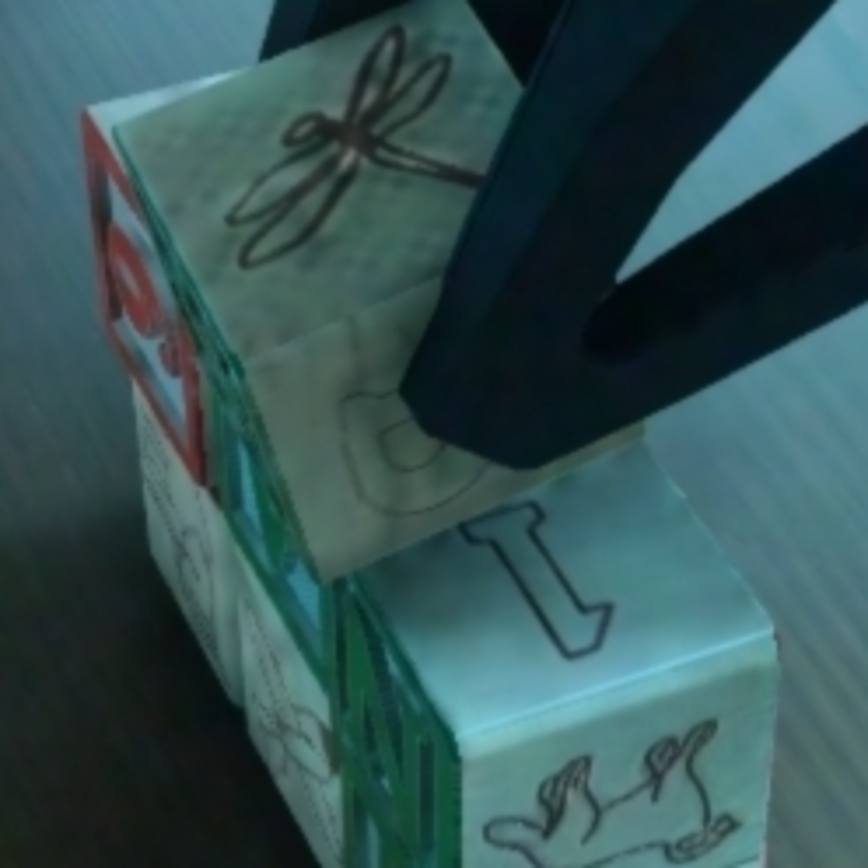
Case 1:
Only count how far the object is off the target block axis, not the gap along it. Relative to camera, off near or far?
Far

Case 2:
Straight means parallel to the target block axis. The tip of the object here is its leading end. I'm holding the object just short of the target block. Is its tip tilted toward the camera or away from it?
Away from the camera.

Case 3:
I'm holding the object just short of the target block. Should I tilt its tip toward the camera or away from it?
Toward the camera.

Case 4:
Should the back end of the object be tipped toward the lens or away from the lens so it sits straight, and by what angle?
Away from the lens, 10°

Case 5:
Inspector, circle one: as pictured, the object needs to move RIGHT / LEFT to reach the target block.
Right

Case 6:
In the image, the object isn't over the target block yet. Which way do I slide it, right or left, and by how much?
Right, 10.9 mm

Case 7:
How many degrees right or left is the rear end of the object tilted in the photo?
10° left.

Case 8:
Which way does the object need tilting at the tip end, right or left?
Left
